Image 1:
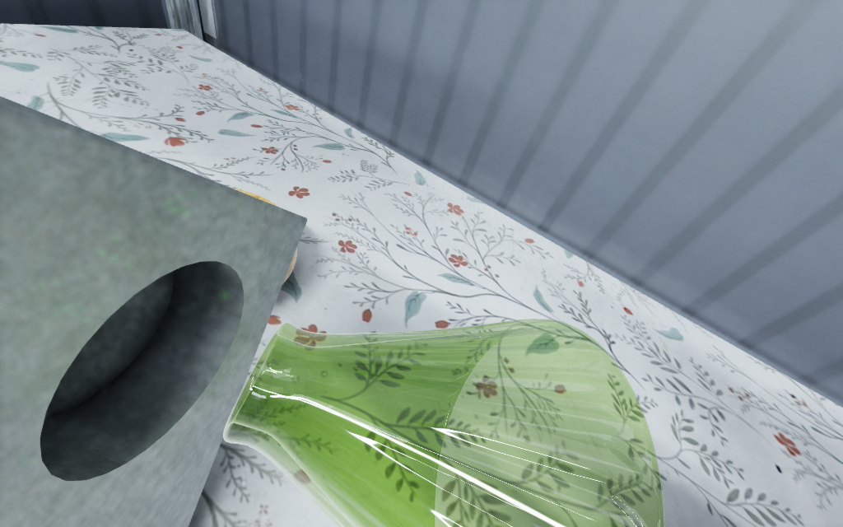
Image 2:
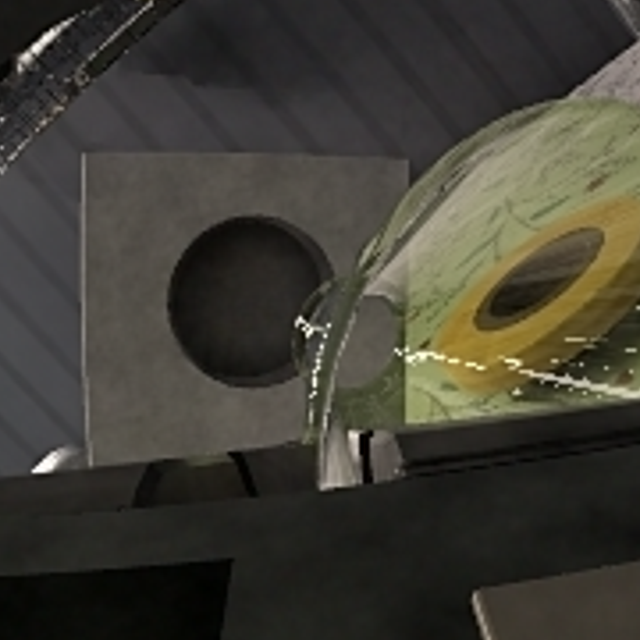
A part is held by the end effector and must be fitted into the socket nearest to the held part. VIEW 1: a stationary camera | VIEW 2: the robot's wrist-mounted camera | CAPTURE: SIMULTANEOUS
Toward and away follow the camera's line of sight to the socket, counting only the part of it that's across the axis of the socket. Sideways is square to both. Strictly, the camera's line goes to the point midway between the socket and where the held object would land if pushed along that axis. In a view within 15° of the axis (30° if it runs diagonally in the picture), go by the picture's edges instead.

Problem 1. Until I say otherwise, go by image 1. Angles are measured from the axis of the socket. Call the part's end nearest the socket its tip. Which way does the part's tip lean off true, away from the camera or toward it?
Toward

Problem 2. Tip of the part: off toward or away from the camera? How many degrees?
Toward, 14°

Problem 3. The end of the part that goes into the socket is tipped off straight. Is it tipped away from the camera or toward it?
toward

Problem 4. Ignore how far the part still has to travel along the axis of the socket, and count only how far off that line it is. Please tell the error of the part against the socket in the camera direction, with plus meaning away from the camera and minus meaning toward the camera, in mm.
+23 mm

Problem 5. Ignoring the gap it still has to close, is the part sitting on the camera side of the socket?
No

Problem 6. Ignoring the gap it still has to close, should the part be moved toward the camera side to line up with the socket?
Yes
